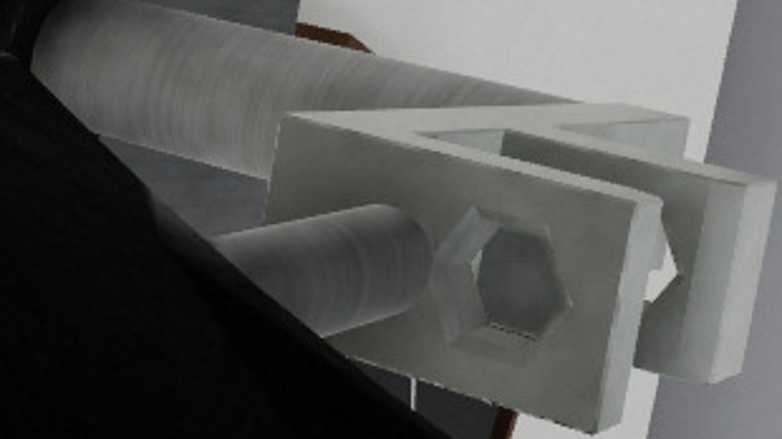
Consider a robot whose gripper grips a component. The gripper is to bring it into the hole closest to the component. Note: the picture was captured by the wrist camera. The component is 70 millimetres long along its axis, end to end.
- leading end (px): (401, 254)
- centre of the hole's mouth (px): (496, 285)
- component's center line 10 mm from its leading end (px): (329, 273)
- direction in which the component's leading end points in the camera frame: [0.51, -0.02, 0.86]
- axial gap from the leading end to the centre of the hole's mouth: 10 mm
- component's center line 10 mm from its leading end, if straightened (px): (332, 266)
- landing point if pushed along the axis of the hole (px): (464, 243)
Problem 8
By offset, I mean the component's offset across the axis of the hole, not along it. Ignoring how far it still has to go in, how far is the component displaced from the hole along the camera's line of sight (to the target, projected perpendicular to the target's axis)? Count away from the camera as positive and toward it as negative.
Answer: +2 mm
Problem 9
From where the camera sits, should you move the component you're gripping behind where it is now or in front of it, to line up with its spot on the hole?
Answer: In front
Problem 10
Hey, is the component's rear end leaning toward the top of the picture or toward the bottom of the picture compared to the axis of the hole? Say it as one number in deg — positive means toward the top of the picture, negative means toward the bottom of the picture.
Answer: -2
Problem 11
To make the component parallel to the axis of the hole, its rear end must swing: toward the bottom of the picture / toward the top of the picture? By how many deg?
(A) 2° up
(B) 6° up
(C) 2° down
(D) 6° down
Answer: A
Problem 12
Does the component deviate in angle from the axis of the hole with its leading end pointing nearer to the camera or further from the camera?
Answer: nearer
